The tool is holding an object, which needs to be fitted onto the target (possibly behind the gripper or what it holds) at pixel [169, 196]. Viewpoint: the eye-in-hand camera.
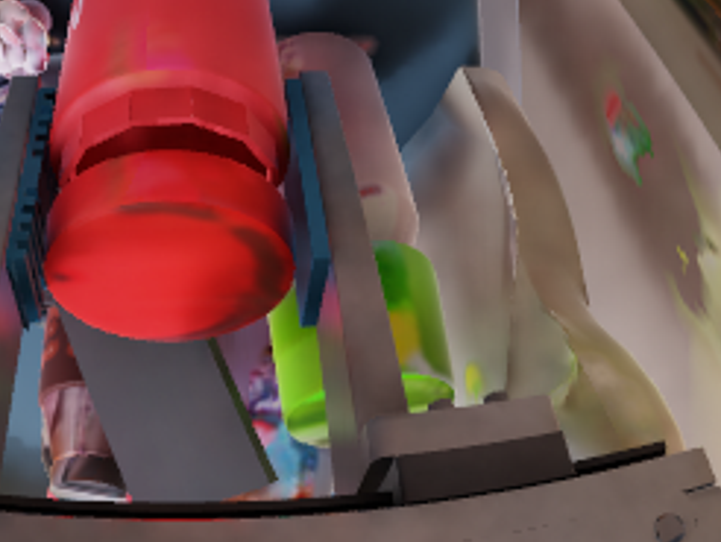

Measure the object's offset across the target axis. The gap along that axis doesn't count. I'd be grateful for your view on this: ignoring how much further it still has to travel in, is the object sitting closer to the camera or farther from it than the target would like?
farther
